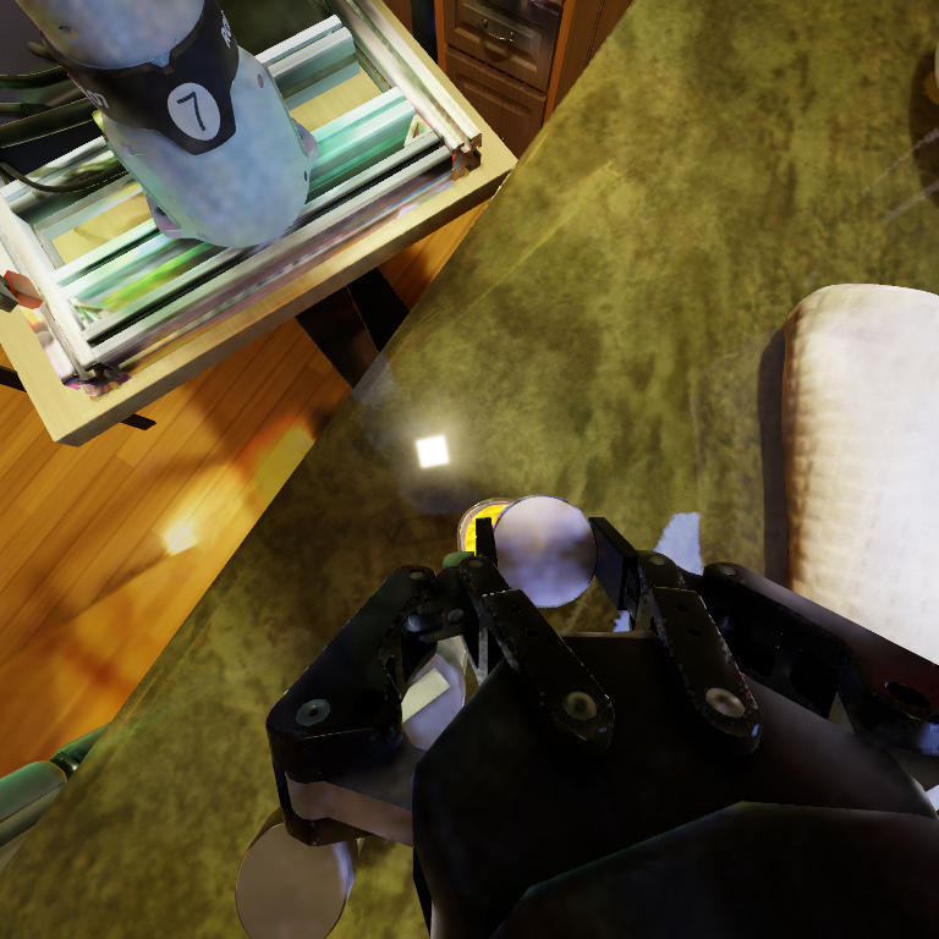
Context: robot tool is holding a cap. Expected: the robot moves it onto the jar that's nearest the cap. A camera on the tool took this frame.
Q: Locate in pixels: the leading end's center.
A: (538, 547)
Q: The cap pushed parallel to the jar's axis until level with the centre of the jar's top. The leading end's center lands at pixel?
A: (537, 547)
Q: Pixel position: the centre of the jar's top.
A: (503, 542)
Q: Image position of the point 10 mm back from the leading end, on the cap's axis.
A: (541, 548)
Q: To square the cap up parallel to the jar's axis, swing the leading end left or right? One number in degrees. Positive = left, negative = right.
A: 3
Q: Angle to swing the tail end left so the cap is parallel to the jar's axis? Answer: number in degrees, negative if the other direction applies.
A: -3
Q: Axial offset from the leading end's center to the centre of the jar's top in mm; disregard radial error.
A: Unclear when looking along the axis: roughly 0 to 18 mm. A side view would help.
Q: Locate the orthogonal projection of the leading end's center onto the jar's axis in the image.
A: (504, 543)
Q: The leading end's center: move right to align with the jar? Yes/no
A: no
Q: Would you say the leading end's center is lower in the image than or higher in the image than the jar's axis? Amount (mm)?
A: lower, 2.0 mm
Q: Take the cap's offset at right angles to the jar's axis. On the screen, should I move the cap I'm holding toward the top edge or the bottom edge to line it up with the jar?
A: top
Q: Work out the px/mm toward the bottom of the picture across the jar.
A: 2.3
